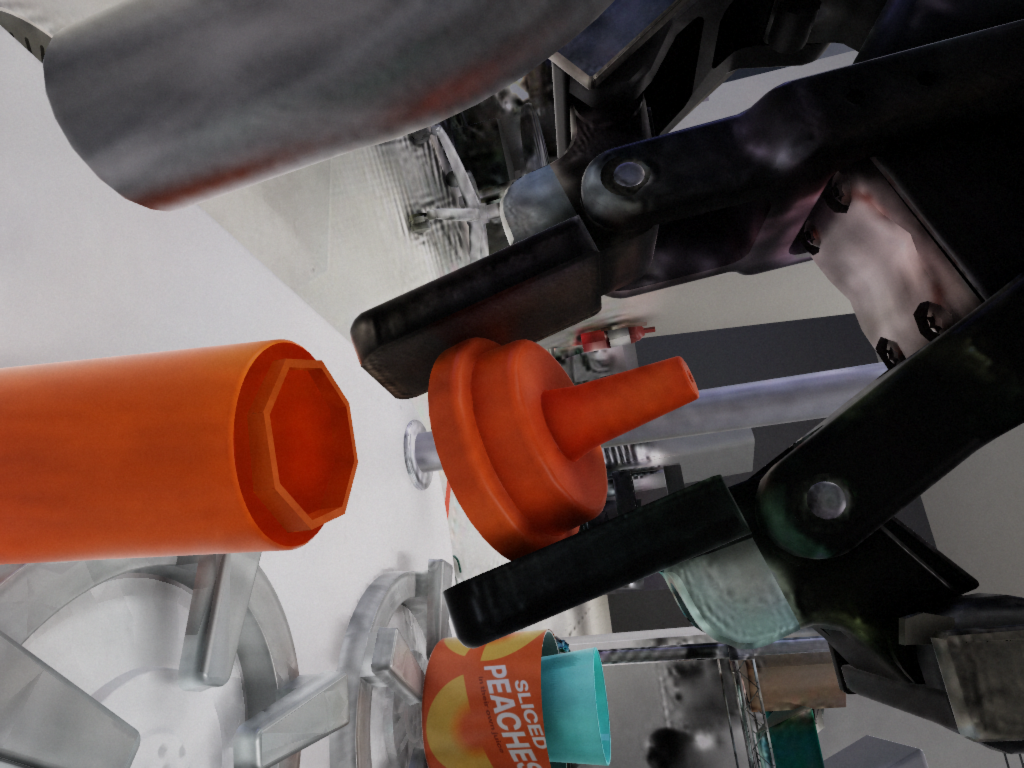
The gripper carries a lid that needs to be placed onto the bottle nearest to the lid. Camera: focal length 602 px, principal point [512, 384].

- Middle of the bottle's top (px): [317, 441]
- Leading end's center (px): [497, 453]
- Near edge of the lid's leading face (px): [439, 475]
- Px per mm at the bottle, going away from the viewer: 3.1
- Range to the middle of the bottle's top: 10.7 cm
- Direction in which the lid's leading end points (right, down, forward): [-0.82, 0.43, 0.38]
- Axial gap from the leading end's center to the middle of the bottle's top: 0.031 m
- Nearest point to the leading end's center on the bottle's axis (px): [495, 413]
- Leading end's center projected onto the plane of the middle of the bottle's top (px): [313, 479]
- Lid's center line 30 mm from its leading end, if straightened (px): [698, 424]
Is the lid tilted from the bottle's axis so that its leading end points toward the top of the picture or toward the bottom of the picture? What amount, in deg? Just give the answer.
Down, 16 degrees
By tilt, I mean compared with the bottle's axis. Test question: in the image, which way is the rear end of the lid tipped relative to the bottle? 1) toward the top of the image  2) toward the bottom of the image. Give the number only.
1
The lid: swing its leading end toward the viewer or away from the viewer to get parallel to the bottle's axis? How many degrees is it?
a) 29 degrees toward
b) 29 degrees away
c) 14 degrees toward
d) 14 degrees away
c
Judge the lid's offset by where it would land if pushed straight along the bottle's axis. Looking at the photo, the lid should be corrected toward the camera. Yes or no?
No
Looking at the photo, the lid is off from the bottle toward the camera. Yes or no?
Yes
